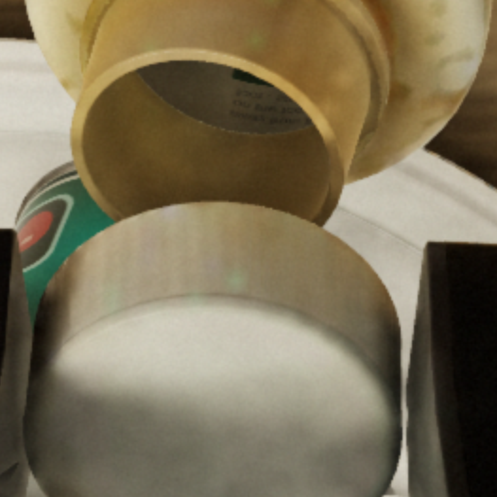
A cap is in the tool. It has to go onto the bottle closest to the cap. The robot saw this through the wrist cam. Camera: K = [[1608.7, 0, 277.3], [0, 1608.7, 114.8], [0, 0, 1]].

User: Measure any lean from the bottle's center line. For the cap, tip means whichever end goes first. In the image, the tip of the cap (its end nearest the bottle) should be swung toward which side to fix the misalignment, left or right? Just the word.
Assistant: right

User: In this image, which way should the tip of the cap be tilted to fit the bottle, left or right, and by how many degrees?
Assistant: Right, 8 degrees

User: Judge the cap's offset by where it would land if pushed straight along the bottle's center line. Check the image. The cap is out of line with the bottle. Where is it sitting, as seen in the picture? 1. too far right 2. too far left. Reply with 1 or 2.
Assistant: 1

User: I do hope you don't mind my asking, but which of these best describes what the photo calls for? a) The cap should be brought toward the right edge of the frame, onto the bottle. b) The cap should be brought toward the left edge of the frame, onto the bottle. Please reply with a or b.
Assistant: b

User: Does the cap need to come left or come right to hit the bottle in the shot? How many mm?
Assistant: Left, 4.9 mm

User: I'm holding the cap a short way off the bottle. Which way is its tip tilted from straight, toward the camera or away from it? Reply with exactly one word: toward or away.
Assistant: away

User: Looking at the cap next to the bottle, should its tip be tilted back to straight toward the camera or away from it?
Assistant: Its tip should be tilted back toward the camera.

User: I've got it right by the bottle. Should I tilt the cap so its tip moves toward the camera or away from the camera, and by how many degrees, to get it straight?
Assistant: Tip toward the camera, 8°

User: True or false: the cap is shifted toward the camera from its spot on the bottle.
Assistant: False

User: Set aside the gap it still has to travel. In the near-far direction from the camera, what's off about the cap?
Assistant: It's too far from the camera.

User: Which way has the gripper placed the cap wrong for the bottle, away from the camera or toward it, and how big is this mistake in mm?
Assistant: Away from the camera, 6.5 mm.
